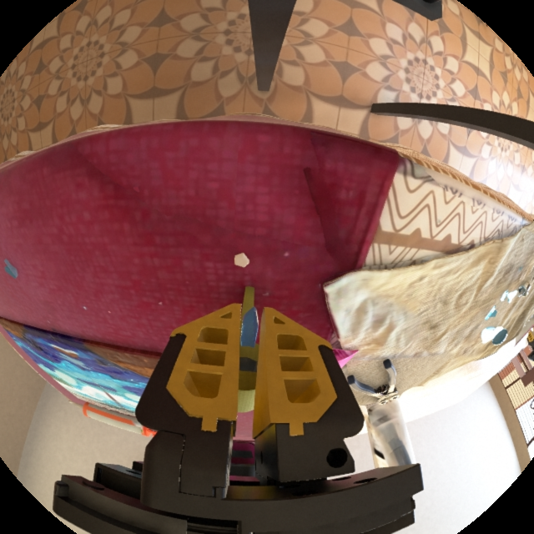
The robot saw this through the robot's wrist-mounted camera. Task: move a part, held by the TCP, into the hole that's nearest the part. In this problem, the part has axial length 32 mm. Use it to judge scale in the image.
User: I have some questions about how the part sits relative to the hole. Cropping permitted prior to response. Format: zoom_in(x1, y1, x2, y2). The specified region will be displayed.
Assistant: zoom_in(190, 300, 290, 400)
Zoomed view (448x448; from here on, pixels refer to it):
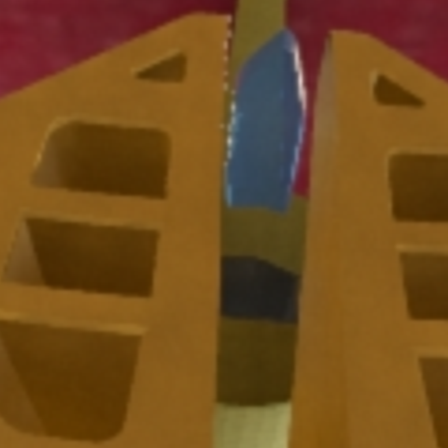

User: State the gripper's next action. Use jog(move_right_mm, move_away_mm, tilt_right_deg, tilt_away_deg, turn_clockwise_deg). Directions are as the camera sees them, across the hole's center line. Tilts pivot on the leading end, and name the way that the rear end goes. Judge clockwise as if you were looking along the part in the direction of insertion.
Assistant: jog(0.1, -9.3, 1, 2, 0)
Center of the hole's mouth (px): (244, 287)
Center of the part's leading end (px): (257, 200)
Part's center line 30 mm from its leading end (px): (277, 50)
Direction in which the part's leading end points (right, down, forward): [-0.13, 0.78, 0.61]
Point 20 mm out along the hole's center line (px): (257, 203)
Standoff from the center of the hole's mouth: 7 mm
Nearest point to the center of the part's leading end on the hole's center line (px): (248, 262)
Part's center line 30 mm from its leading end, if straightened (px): (281, 45)
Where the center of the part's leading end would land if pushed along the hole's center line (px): (253, 227)
